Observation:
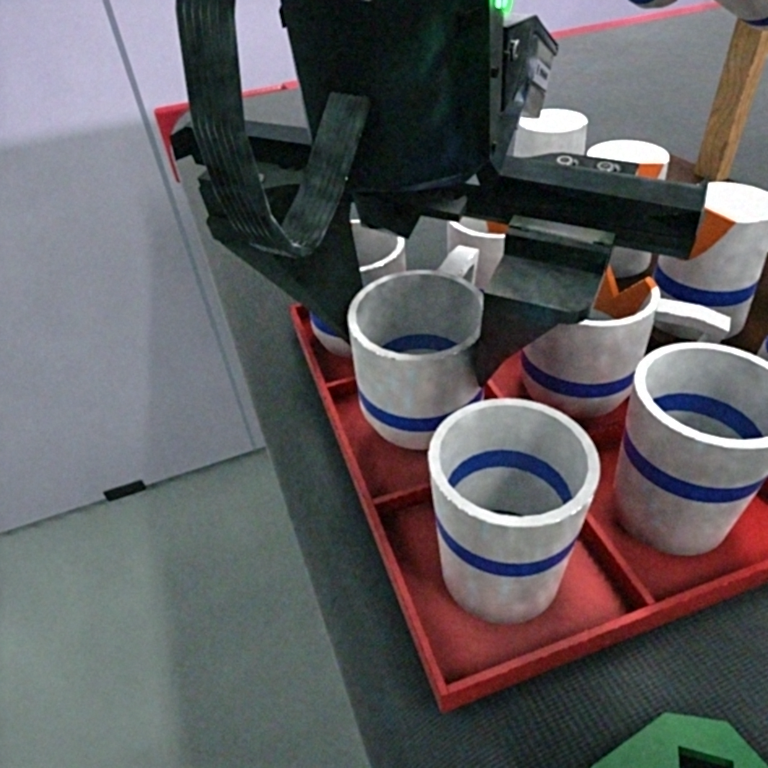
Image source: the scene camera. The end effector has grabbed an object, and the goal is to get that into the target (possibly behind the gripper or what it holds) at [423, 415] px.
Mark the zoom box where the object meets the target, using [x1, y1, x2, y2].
[250, 230, 580, 560]
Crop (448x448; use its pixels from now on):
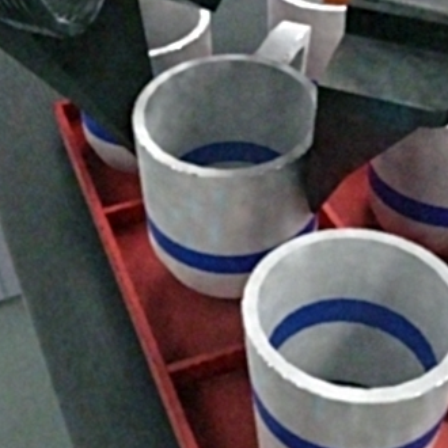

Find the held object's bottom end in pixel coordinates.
(232, 242)

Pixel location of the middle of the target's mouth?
(234, 251)

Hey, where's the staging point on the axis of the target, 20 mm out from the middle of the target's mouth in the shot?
(233, 208)

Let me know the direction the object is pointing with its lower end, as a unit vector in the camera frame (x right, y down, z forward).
[0.07, 0.69, 0.72]

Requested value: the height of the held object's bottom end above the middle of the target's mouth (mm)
5 mm

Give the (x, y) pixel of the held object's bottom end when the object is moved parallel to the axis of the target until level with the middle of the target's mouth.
(233, 253)

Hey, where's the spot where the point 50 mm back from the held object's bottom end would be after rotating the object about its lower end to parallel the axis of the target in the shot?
(227, 123)

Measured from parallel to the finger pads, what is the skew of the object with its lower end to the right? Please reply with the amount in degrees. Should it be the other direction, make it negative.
0

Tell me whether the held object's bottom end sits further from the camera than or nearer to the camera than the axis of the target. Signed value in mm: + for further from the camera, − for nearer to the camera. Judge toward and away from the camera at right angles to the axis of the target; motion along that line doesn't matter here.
-1

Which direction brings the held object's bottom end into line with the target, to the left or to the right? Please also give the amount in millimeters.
right, 1 mm

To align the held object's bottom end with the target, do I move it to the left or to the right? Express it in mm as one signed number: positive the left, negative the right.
-1

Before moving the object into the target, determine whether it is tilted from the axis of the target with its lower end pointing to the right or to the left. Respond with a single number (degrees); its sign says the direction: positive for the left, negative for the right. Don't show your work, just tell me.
0

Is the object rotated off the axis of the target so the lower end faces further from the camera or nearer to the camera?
further

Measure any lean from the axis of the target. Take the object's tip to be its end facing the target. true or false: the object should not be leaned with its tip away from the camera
true

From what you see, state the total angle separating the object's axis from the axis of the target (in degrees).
4 deg
